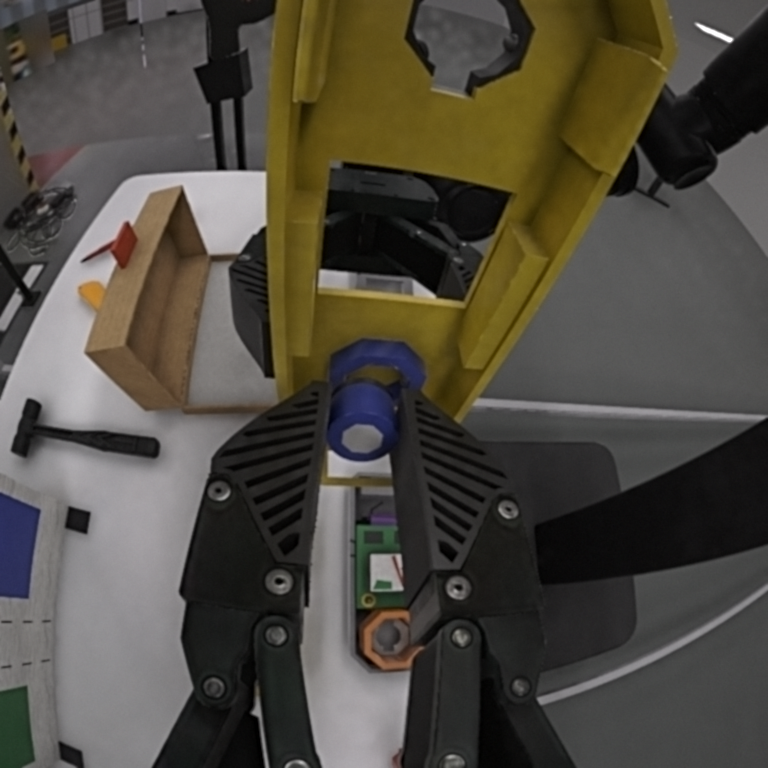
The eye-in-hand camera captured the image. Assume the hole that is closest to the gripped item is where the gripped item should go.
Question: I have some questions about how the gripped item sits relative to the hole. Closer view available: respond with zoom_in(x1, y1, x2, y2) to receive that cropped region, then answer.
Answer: zoom_in(280, 280, 490, 490)
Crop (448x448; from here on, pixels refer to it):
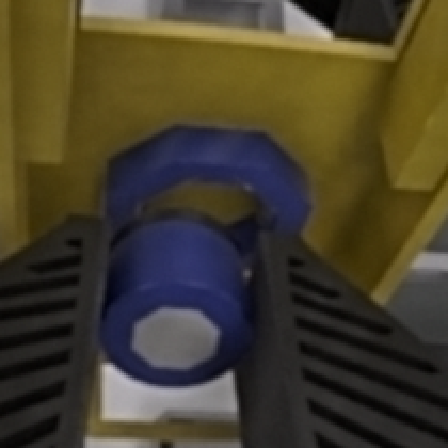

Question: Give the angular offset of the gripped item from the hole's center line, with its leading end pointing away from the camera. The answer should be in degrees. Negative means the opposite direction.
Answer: 19

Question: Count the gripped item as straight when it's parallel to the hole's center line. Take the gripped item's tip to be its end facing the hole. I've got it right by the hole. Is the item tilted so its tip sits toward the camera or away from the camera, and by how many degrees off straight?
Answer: Tip away from the camera, 19°
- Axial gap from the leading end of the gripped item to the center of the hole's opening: 10.3 mm
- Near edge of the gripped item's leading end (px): (171, 201)
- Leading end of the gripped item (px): (174, 253)
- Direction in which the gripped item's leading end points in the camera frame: [-0.05, -0.60, 0.80]
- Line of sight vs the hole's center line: 56°

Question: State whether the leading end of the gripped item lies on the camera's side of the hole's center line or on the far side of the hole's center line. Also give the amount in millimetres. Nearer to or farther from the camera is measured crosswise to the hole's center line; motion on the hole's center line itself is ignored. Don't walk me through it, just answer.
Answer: Camera's side, 7.9 mm

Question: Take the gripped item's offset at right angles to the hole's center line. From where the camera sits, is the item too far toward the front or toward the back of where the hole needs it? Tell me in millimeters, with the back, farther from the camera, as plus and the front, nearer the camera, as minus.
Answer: -7.9 mm
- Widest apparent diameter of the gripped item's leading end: 129 px
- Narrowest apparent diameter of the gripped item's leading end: 100 px
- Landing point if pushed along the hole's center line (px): (172, 201)
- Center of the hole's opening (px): (204, 226)
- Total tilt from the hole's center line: 19°
